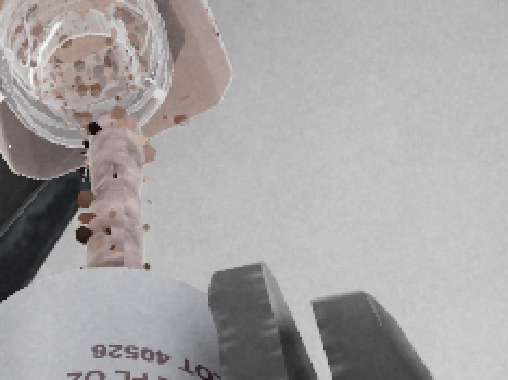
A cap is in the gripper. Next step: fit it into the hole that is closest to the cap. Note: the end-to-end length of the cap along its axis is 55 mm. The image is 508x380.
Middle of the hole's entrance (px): [91, 80]
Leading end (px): [116, 125]
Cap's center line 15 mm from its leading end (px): [113, 262]
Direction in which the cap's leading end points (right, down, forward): [0.04, -0.56, 0.83]
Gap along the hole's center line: 5.9 mm
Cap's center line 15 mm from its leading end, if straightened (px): [164, 256]
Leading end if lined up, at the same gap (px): [105, 122]
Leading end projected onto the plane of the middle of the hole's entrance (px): [101, 83]
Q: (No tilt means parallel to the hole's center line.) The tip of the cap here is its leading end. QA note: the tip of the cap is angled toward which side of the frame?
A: Right
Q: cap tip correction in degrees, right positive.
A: -10
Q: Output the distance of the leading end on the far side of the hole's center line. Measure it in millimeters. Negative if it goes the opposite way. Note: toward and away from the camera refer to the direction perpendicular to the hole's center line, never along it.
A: +0.5
